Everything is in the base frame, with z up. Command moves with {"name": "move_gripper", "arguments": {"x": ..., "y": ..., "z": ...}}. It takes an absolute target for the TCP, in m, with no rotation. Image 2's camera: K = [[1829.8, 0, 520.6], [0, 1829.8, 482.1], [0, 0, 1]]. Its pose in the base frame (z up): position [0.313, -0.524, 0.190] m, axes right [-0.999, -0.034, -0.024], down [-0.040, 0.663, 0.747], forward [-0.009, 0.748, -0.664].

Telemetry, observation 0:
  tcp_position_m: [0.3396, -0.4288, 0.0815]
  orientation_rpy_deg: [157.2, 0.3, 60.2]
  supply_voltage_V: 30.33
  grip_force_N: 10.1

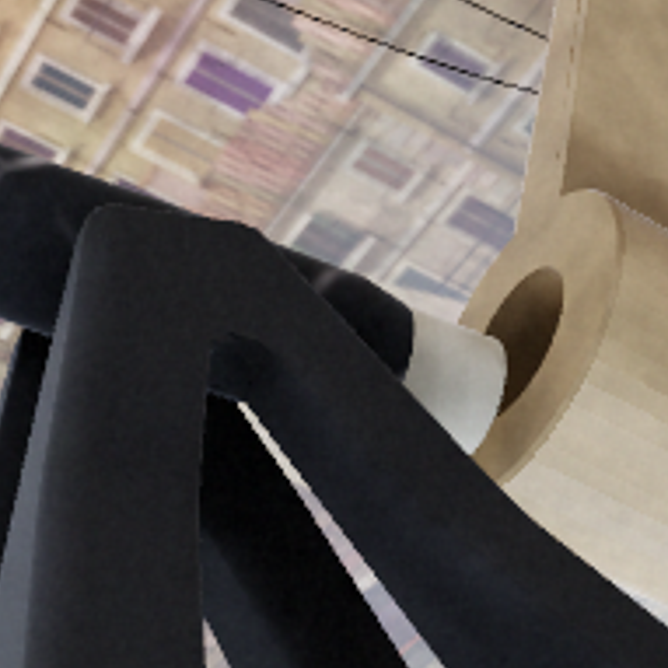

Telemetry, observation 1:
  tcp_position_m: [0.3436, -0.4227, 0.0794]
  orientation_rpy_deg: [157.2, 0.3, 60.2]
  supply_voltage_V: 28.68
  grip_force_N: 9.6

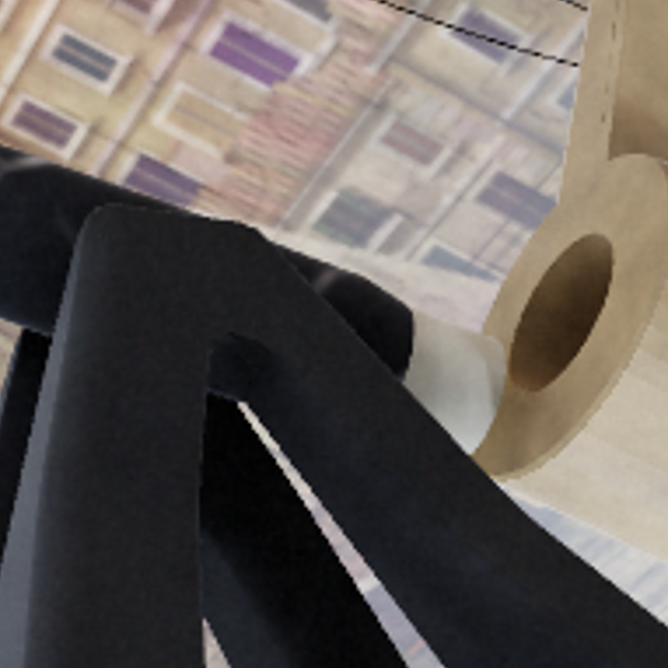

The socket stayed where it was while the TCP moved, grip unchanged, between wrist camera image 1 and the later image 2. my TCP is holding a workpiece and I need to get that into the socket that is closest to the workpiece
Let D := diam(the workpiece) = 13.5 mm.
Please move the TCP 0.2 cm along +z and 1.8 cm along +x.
{"name": "move_gripper", "arguments": {"x": 0.3616, "y": -0.4227, "z": 0.0814}}

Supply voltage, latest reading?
28.68 V
